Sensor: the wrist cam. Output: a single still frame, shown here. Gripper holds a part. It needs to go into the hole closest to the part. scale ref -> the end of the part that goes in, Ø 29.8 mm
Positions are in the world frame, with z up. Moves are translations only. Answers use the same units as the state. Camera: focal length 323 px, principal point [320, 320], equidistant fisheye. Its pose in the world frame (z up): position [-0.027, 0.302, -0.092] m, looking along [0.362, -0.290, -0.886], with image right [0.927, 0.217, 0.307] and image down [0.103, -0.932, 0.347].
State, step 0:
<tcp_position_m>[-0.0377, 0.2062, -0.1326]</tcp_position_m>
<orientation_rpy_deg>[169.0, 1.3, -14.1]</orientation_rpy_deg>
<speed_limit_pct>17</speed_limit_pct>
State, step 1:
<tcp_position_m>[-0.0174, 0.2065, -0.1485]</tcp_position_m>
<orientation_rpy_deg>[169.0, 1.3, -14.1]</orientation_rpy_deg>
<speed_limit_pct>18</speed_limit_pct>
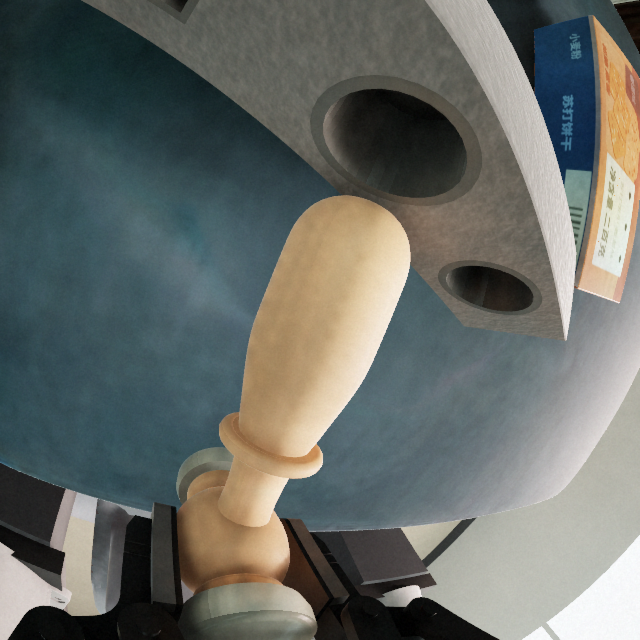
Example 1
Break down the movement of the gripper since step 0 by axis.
[0.0203, 0.0003, -0.0159]
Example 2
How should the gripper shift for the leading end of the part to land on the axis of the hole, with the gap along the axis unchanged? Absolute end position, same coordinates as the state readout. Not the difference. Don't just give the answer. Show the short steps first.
Now at [-0.0174, 0.2065, -0.1485]
Move by [-0.0057, 0.0086, 0.0156]
x: -0.0174 - 0.0057 = -0.0231
y: 0.2065 + 0.0086 = 0.2151
z: -0.1485 + 0.0156 = -0.1329
So: [-0.0231, 0.2151, -0.1329]
